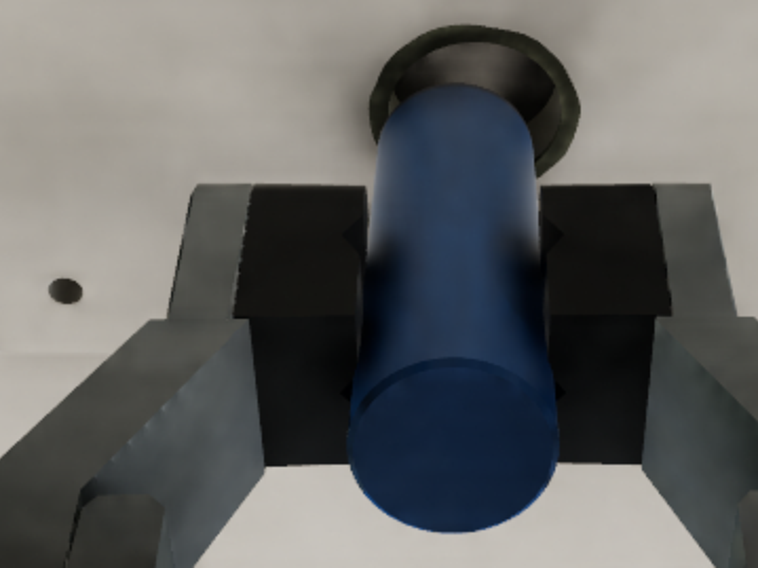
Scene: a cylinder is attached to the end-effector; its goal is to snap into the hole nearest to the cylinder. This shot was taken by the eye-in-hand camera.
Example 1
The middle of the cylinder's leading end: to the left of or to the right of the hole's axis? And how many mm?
2 mm left

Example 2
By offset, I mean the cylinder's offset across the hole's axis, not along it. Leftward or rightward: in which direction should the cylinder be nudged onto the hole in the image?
Rightward

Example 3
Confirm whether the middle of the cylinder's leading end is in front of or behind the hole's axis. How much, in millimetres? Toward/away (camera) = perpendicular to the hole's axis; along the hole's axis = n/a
3 mm behind

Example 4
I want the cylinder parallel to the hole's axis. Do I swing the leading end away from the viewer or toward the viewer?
Toward

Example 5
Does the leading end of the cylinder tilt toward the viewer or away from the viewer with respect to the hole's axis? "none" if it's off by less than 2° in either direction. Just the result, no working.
Away

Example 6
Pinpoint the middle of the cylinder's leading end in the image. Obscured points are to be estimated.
[455, 151]

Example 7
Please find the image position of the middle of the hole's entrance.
[475, 114]

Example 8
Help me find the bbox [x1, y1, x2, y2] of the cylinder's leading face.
[377, 80, 532, 219]

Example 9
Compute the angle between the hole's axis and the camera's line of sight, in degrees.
36

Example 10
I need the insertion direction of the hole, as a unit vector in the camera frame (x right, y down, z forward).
[-0.02, -0.51, 0.86]

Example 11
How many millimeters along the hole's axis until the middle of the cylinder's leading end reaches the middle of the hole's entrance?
2 mm

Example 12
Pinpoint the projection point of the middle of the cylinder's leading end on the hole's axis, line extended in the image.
[475, 124]

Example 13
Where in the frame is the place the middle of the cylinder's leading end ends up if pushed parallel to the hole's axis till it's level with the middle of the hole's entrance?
[455, 140]

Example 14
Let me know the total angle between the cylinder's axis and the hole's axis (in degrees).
10
